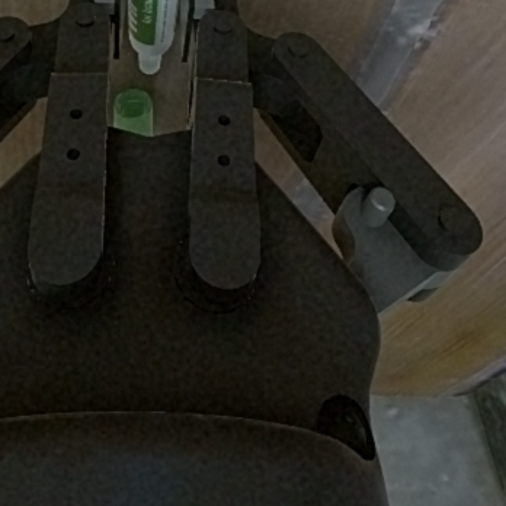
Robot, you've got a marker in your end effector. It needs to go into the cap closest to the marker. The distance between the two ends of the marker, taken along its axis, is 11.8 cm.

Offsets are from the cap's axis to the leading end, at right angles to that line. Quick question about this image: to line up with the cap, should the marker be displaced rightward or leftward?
It should be displaced leftward.
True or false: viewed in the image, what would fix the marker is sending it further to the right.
False
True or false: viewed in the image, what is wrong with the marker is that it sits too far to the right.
True
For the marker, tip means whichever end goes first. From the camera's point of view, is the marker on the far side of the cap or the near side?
The far side
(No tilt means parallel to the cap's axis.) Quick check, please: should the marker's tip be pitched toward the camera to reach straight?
Yes
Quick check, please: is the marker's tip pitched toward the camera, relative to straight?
No
